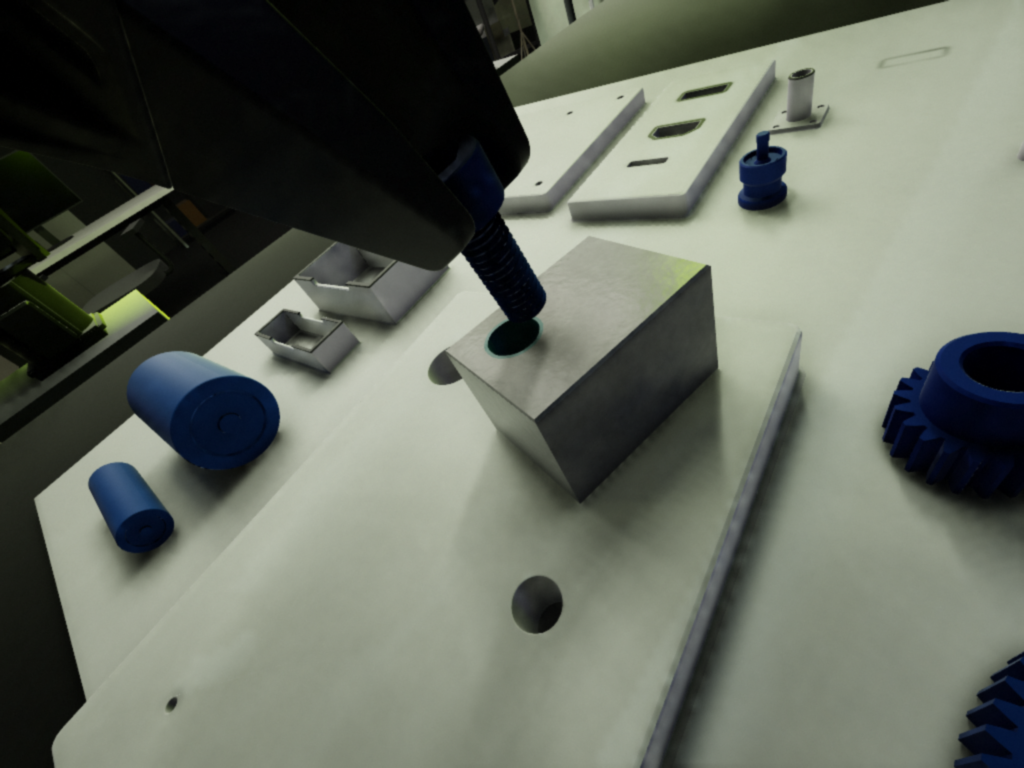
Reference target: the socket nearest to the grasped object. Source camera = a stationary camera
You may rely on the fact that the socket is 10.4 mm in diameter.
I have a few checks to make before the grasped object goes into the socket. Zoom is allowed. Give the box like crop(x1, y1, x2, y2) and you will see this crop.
crop(380, 110, 660, 390)
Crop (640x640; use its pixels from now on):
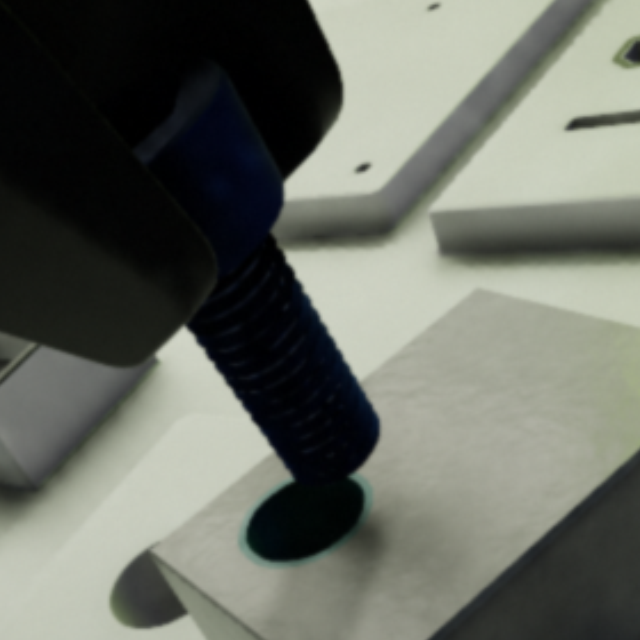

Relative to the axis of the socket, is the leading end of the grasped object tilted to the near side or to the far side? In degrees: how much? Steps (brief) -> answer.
If it were straight, the grasped object would be seen about 56° from end-on
It's seen about 52° from end-on
Its back end leans 56 - 52 = 4° to the near side, so its leading end points to the far side
=> 4° to the far side

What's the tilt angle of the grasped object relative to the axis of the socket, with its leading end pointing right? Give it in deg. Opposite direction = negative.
7

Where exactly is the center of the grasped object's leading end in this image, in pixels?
(336, 448)

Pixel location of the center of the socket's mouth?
(304, 516)

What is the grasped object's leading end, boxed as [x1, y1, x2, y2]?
[290, 409, 383, 489]

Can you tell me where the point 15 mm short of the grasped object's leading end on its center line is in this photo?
(241, 301)

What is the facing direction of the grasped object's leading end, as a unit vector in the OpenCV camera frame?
[0.45, 0.54, 0.71]

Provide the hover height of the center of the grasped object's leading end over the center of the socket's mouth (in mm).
4.9

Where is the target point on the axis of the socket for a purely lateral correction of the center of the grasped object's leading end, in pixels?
(282, 471)

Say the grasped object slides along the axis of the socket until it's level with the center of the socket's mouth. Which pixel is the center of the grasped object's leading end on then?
(356, 495)

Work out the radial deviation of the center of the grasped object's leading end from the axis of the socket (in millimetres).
4.6
